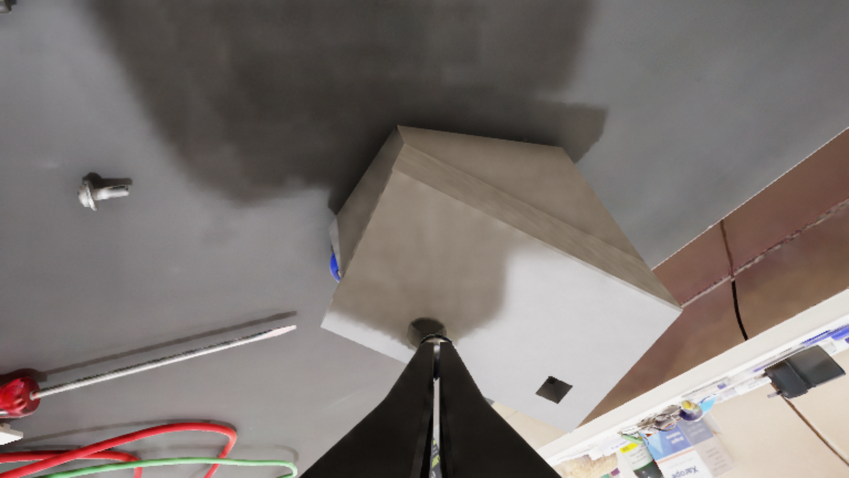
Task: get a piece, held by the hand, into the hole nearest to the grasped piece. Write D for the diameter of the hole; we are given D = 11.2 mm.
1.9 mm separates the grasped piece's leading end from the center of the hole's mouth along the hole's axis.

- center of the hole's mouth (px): [426, 334]
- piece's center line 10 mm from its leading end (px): [435, 371]
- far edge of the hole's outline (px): [425, 350]
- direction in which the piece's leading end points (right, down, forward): [0.08, -0.40, 0.91]
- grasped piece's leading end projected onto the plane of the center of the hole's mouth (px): [437, 342]

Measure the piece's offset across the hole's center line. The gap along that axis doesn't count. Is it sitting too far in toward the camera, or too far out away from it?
Too far out away from it

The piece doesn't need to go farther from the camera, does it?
No, it doesn't.

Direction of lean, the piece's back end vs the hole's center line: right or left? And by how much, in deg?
0°

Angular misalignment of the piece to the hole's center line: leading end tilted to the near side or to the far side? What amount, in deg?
1° to the far side
